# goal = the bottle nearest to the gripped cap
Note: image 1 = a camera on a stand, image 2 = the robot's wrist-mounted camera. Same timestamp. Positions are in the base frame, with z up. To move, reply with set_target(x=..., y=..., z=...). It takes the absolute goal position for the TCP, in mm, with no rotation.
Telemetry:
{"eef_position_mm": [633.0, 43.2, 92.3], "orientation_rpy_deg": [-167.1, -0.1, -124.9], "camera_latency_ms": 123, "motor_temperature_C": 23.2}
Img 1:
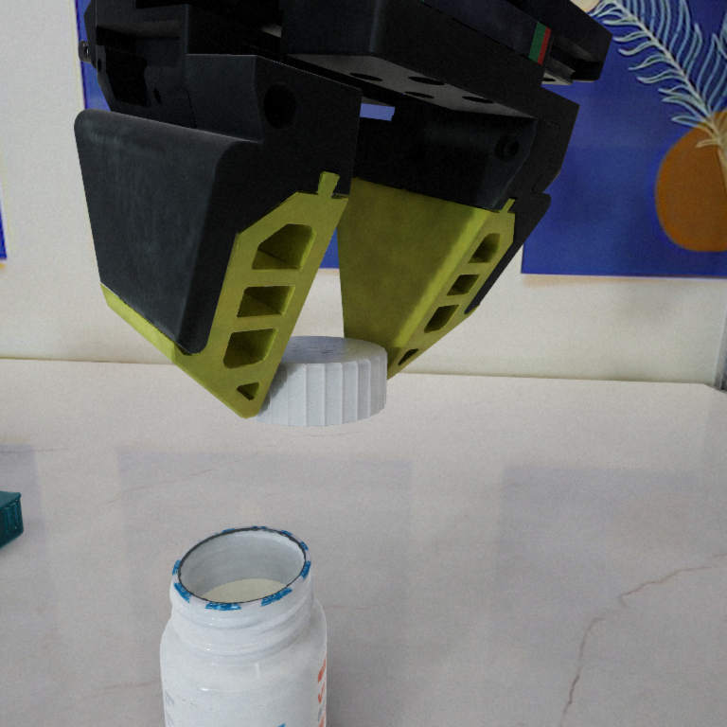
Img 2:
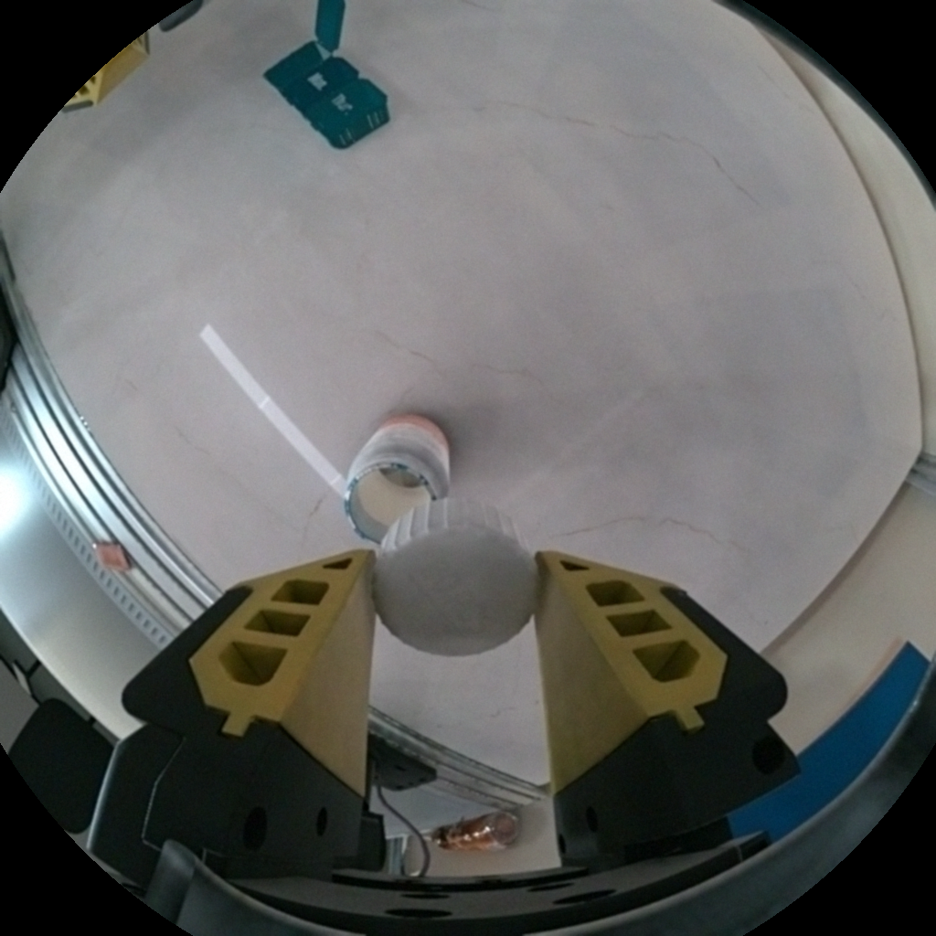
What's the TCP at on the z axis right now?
92.3 mm
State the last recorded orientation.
[-167.1, -0.1, -124.9]
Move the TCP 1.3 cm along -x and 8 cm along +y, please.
set_target(x=620.0, y=123.2, z=92.3)
